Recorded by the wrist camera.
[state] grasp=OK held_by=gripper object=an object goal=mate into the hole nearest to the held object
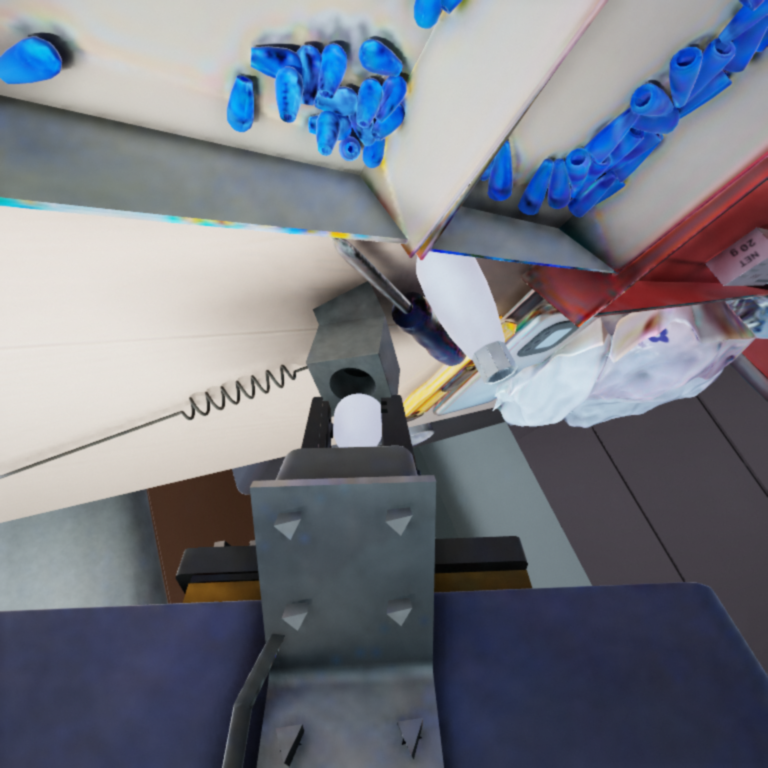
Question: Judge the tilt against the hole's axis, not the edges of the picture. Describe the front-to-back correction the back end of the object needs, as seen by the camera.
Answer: Leaning away from the camera
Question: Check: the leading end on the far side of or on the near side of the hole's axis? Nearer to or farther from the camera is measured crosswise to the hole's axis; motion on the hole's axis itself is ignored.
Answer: near side
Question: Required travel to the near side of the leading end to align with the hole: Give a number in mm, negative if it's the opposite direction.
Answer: -3.3
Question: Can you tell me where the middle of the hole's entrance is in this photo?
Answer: (352, 386)
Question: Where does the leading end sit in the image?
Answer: (359, 413)
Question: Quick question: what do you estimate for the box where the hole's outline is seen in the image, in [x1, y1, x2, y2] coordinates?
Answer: [329, 367, 375, 402]
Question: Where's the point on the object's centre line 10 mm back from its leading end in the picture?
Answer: (357, 430)
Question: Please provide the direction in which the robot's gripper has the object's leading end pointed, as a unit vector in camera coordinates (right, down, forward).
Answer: [0.01, -0.55, 0.84]
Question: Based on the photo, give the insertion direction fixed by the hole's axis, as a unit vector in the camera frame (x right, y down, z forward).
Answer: [0.09, -0.66, 0.75]
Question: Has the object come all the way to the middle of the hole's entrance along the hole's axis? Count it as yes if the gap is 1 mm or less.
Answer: no
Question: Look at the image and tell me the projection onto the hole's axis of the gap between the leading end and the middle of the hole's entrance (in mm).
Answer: 17.5
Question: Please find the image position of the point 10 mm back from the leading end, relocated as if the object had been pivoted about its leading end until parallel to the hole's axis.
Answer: (355, 433)
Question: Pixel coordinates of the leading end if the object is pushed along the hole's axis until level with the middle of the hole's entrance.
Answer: (365, 382)
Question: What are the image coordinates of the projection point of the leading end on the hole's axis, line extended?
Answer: (346, 417)
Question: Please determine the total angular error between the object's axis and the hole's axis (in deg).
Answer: 9
